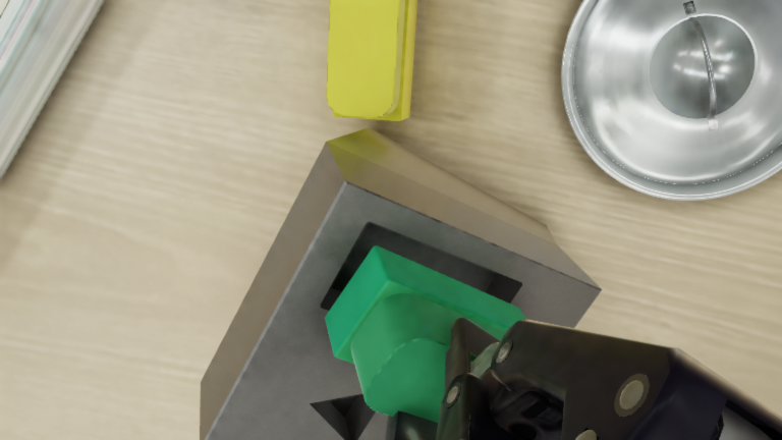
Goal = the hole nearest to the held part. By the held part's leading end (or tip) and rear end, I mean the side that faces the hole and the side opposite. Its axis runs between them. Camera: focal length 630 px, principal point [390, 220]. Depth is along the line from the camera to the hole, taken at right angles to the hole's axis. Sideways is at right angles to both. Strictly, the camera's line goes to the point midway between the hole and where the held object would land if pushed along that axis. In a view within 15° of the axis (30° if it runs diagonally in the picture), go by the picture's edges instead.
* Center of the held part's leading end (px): [426, 313]
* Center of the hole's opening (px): [425, 294]
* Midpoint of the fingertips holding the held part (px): [450, 374]
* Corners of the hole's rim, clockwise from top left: [367, 220], [524, 283], [474, 357], [318, 307]
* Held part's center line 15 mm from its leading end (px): [439, 342]
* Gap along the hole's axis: 9.6 mm
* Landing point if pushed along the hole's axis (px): [418, 297]
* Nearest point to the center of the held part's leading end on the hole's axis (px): [433, 310]
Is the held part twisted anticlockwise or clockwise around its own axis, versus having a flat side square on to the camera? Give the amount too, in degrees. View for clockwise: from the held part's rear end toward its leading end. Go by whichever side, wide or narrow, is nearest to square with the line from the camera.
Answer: Anticlockwise, 36°
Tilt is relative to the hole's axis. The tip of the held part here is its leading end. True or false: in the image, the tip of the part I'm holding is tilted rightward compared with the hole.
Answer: True
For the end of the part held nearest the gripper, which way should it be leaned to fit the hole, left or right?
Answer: right
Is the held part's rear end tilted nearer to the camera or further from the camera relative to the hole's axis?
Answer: Further
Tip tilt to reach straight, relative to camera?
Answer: 3° away from the camera.
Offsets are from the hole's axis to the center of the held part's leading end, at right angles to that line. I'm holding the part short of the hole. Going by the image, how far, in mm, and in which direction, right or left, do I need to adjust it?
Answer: 2.8 mm, right
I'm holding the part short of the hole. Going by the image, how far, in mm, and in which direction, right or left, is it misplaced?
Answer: 2.8 mm, left
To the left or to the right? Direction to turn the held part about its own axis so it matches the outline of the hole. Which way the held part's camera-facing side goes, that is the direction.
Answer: Left
